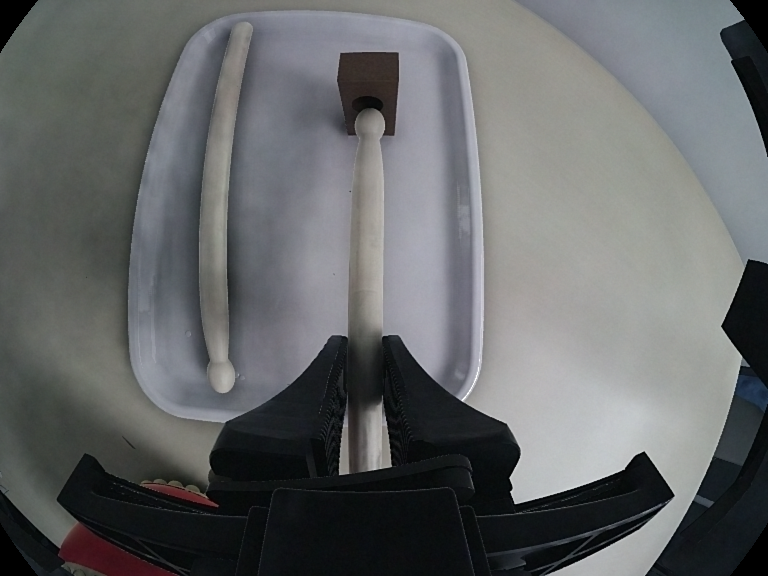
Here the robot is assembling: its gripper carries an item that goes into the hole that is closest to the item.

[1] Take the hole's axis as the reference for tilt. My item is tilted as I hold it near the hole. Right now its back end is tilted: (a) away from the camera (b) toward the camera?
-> b
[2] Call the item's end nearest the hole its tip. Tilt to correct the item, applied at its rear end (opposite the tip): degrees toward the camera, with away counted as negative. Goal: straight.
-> -4°
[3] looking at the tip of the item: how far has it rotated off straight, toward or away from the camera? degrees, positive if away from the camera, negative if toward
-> +4°
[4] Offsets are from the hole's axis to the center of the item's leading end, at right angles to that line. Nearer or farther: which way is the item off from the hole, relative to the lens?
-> Farther
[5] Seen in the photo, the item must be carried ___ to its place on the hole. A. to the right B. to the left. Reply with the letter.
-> B
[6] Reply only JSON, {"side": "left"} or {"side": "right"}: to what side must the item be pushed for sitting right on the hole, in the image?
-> {"side": "left"}
